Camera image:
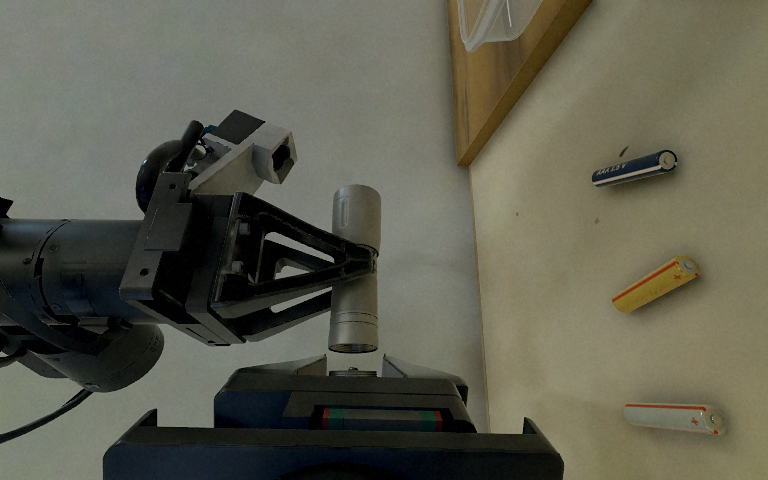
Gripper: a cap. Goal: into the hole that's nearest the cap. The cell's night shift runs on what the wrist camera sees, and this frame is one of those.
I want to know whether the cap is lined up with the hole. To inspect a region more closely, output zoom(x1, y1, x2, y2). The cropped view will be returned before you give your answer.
zoom(300, 300, 400, 400)
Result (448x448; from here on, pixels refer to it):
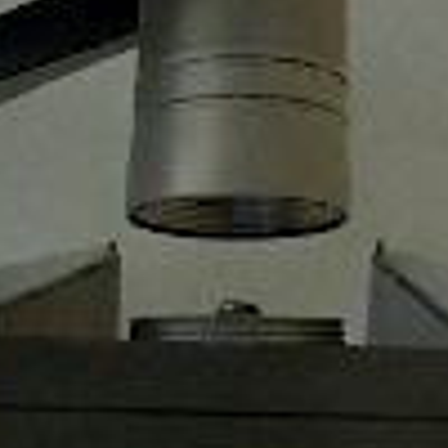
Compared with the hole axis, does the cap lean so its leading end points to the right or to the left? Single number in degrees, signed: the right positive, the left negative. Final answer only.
1
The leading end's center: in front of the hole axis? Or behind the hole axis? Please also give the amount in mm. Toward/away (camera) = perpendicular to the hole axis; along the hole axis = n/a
Hard to tell from this view: somewhere between 11.0 mm in front and 0.0 mm. I'd look again from closer, or from another side.
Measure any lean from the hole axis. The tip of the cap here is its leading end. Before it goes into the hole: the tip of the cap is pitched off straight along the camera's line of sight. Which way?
Toward the lens
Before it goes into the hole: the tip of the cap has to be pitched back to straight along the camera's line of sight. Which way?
Away from the lens
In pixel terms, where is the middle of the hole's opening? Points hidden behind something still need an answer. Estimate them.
(238, 219)
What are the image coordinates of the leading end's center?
(239, 299)
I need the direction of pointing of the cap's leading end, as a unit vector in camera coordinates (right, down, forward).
[0.00, -0.93, 0.38]
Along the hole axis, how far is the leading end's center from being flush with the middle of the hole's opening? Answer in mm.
10.0 mm
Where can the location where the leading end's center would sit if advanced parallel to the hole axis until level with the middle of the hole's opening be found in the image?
(241, 206)
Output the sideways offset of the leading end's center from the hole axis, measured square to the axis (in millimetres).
6.9
